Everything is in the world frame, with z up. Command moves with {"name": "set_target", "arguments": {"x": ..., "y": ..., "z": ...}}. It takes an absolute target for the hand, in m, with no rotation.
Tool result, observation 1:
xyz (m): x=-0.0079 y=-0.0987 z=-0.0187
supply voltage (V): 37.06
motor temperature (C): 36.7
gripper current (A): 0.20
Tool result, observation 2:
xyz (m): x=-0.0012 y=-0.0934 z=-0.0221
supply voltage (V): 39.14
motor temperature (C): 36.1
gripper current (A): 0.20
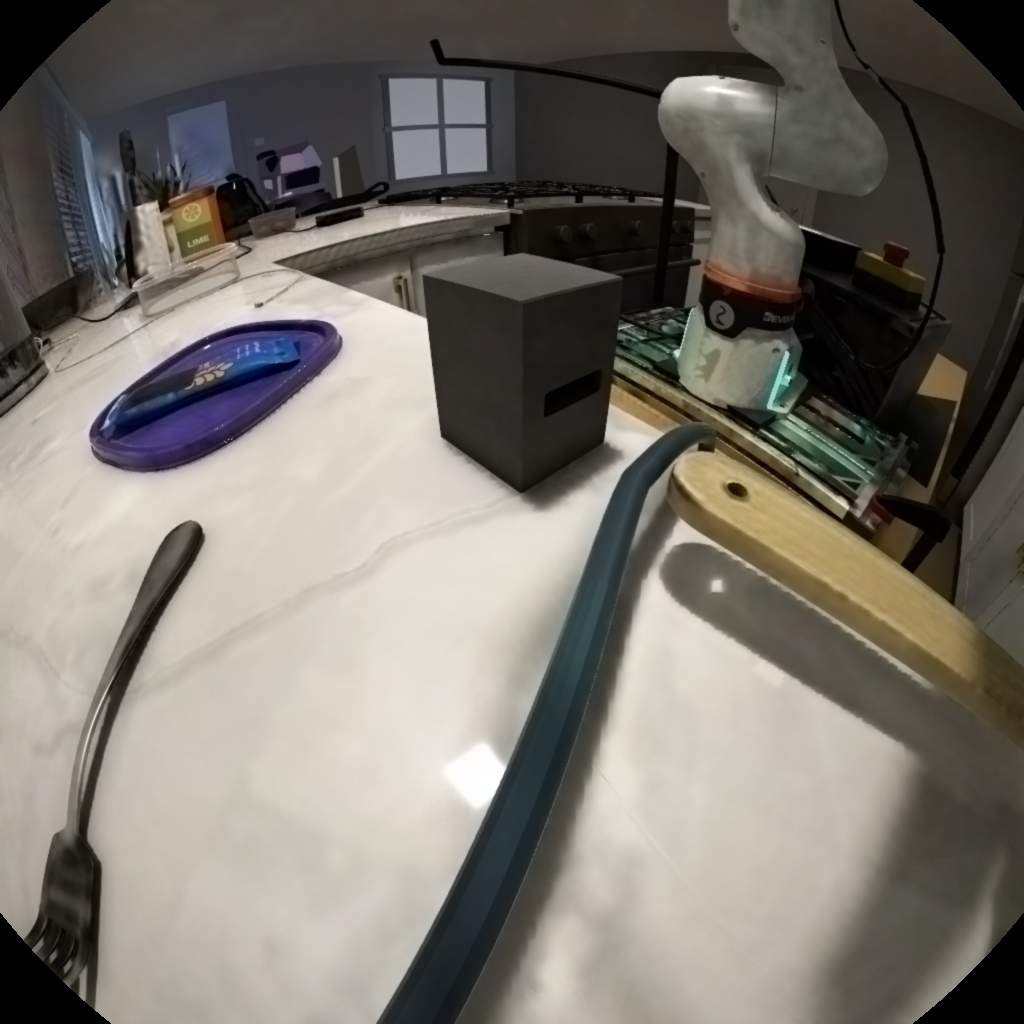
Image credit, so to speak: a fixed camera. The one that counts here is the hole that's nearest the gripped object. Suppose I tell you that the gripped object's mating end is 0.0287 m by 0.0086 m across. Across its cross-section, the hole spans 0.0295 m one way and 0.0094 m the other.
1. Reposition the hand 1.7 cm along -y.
{"name": "set_target", "arguments": {"x": -0.0012, "y": -0.1104, "z": -0.0221}}

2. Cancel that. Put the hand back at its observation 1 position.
{"name": "set_target", "arguments": {"x": -0.0079, "y": -0.0987, "z": -0.0187}}
